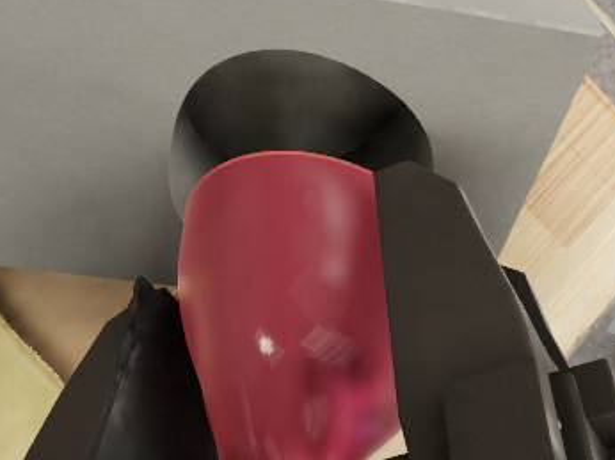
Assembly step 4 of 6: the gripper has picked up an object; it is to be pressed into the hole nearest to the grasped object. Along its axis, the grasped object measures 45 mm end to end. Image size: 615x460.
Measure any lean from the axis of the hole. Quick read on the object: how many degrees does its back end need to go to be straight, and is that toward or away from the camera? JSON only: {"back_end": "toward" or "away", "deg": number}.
{"back_end": "toward", "deg": 9}
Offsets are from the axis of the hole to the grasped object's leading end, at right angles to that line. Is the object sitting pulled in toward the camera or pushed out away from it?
Pushed out away from the camera, 10 mm.
